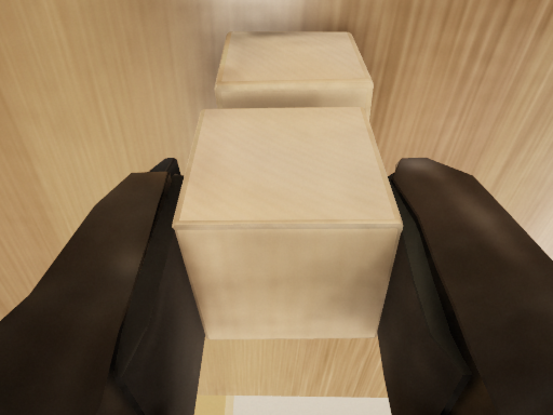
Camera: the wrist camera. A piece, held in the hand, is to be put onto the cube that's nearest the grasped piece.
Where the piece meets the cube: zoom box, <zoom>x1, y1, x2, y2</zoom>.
<zoom>120, 85, 450, 415</zoom>
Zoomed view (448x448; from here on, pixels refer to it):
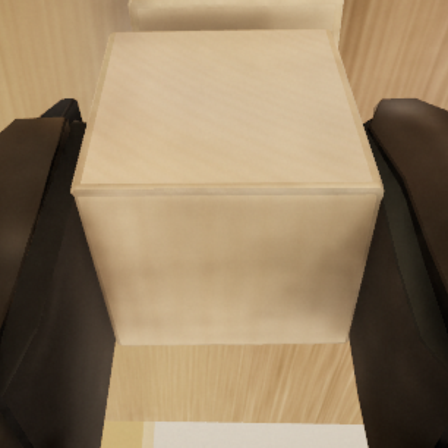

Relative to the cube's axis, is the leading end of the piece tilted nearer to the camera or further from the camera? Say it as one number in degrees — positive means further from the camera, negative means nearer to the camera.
-1

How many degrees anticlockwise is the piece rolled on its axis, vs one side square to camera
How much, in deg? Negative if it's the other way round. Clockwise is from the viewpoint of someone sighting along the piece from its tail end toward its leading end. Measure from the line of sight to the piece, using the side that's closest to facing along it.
+1

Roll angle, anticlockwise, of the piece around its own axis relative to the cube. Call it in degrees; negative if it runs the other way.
0

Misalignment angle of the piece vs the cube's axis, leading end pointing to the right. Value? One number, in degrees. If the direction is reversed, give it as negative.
+1

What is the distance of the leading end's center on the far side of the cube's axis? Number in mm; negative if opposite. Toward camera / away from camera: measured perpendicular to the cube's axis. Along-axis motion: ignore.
+2

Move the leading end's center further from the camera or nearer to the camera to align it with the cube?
nearer
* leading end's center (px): (225, 117)
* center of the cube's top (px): (237, 85)
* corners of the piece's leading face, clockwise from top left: (108, 31), (337, 23), (317, 185), (137, 189)
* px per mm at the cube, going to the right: 6.3
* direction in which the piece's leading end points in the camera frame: [0.01, -0.67, 0.74]
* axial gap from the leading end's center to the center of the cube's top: 6 mm
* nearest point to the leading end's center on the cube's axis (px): (238, 106)
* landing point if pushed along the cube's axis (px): (224, 95)
